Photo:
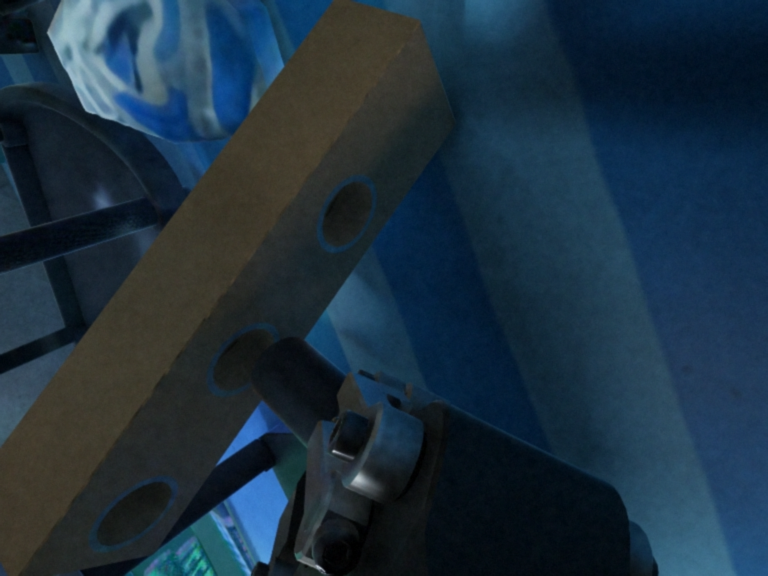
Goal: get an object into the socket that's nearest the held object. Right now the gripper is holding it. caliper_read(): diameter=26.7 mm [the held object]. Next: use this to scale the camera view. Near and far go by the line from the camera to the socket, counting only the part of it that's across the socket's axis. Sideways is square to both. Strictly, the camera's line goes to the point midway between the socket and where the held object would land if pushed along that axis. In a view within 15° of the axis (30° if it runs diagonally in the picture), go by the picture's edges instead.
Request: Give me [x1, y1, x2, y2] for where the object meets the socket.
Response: [180, 230, 390, 440]
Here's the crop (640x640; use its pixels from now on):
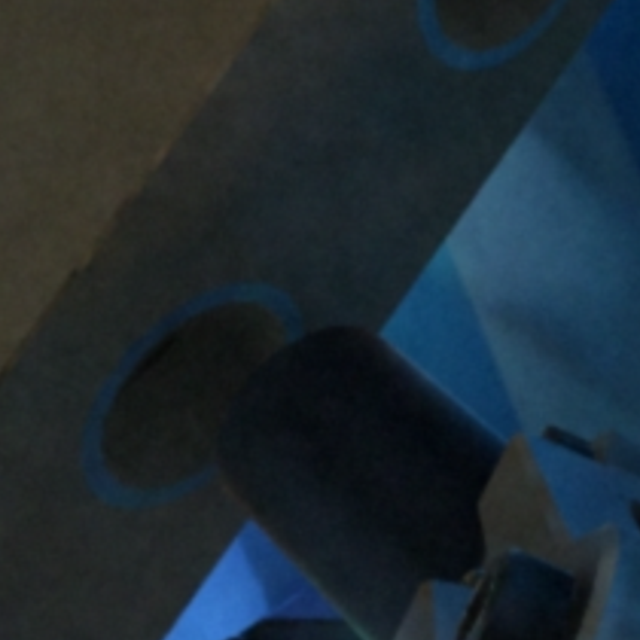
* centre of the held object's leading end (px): (312, 420)
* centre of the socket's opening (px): (198, 396)
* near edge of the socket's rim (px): (145, 352)
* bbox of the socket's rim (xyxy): [102, 301, 286, 489]
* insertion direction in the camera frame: [-0.75, -0.48, 0.47]
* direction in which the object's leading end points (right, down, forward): [-0.67, -0.41, 0.62]

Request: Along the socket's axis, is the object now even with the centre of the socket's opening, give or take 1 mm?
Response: no
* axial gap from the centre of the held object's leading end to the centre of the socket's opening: 18 mm
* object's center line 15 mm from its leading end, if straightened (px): (393, 489)
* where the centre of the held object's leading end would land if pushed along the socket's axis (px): (221, 343)

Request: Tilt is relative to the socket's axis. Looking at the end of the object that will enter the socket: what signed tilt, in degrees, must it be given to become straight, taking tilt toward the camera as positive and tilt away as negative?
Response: 10.5°

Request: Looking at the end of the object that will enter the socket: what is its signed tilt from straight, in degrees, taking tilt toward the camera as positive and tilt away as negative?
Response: -10.5°

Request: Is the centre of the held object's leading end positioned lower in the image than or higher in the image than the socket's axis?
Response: higher

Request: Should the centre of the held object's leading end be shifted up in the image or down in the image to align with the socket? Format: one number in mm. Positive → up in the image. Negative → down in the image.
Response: -7
